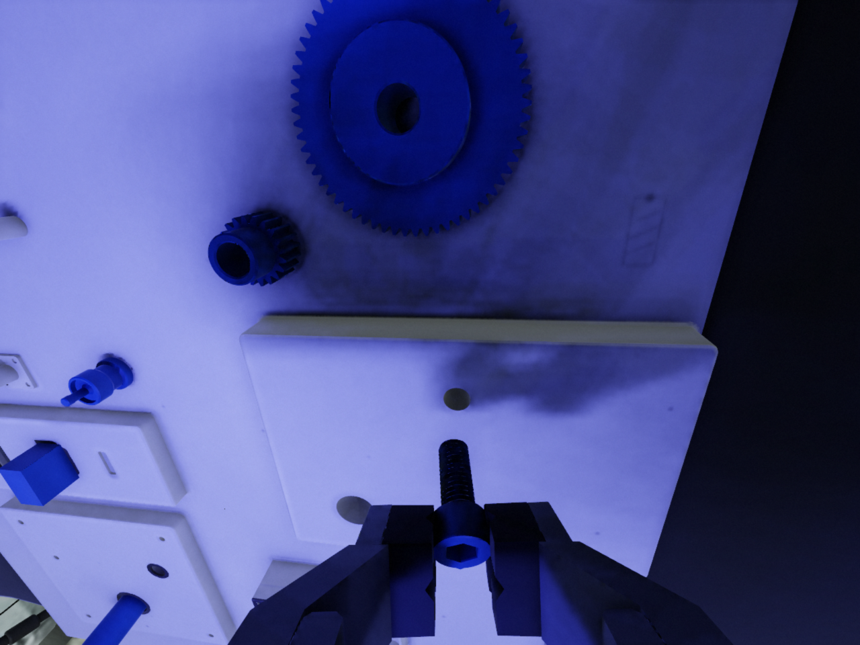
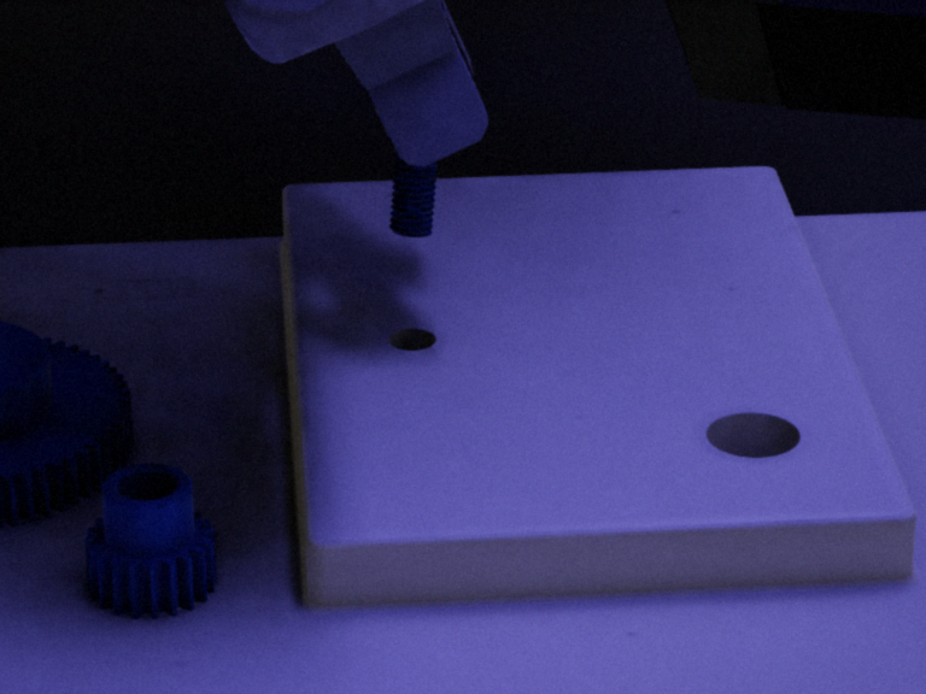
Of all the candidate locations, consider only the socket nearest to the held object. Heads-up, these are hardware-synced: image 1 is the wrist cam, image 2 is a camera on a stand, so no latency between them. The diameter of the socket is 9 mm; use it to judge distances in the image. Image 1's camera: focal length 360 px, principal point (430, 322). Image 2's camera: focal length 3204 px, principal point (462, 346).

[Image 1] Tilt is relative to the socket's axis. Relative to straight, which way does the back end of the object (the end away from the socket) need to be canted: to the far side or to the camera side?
Camera side
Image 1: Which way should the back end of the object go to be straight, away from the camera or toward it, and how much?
Toward the camera, 5 degrees.
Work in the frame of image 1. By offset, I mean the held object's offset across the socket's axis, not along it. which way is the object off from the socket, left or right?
right
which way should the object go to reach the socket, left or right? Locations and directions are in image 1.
left
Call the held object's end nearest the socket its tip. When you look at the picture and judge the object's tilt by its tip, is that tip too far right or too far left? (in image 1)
The tip is too far left.
